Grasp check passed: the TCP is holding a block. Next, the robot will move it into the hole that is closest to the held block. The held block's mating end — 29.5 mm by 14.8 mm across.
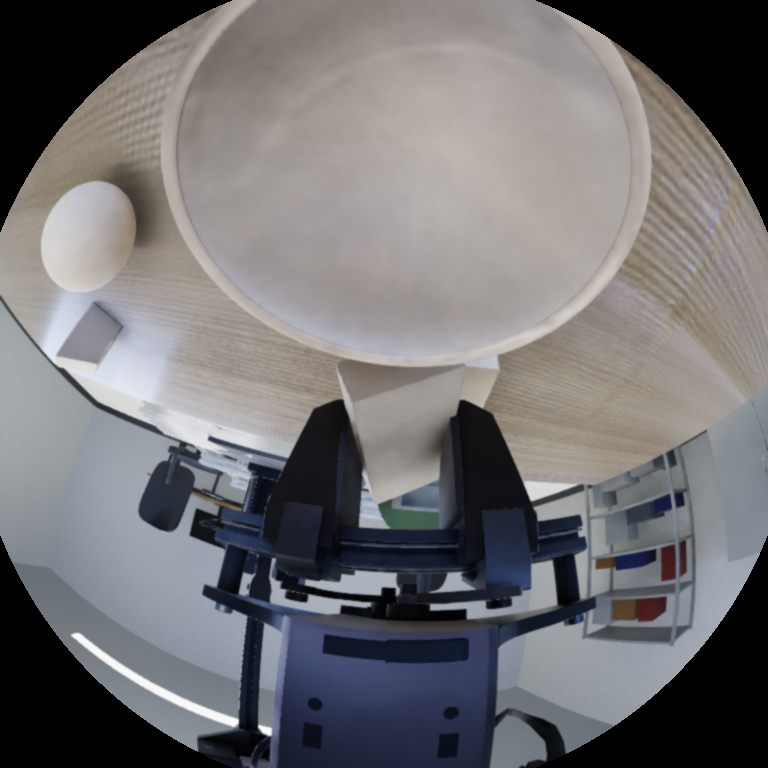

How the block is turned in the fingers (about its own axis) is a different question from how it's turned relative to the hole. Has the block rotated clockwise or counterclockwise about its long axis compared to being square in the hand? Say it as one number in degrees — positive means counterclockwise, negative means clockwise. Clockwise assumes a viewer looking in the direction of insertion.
+25.2

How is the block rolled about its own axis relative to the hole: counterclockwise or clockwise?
counterclockwise

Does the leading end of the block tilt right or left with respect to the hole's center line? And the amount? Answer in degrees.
1.3 deg left

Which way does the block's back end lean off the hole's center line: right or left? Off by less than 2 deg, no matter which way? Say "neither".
neither

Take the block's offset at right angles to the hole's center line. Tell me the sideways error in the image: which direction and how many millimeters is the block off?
Left, 13.7 mm

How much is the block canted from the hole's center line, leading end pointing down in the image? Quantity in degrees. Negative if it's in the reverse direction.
+11.6

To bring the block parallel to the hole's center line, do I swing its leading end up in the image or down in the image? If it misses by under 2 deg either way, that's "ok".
up

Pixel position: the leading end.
[402, 477]

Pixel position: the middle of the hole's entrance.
[430, 492]

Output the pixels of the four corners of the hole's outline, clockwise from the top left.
[402, 475], [460, 479], [458, 509], [399, 505]

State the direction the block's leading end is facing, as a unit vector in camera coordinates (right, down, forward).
[0.06, 0.71, 0.70]

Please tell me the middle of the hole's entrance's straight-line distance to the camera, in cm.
15.3 cm

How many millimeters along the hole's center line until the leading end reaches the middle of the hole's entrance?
Hard to tell from nearly end-on: roughly 31 to 48 mm. A side view would help.

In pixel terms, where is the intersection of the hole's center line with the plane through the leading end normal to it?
[435, 474]

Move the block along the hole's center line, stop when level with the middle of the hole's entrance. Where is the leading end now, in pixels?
[404, 494]
